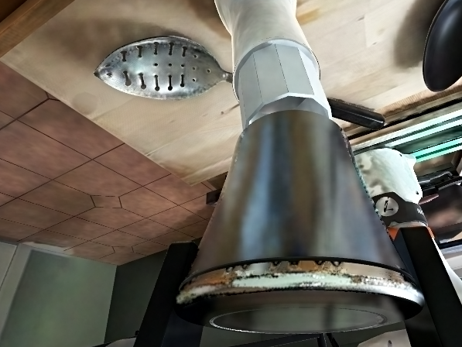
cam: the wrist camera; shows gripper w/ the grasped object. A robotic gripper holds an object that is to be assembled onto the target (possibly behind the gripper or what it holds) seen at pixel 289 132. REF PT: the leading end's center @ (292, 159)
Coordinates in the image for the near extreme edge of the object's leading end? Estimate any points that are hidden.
(280, 110)

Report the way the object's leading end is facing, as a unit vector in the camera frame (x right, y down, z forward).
[-0.01, -0.83, 0.56]

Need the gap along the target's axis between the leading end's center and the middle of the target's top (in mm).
17.6 mm

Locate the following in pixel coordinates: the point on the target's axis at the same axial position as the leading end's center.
(296, 162)

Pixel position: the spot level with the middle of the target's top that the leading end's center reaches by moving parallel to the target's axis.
(285, 129)

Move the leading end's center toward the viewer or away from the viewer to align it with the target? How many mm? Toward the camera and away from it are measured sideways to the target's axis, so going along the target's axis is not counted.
away, 2.8 mm

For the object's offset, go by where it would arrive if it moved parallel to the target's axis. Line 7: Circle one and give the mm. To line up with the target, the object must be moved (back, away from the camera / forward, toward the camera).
Back, away from the camera, 2.8 mm

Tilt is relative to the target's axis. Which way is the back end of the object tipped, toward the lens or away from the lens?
Toward the lens

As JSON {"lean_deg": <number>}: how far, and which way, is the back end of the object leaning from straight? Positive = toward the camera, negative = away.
{"lean_deg": 6}

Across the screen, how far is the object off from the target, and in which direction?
1.5 mm to the left

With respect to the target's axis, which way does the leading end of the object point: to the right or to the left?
right

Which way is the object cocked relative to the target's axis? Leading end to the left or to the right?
right

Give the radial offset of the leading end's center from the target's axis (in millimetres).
3.2 mm
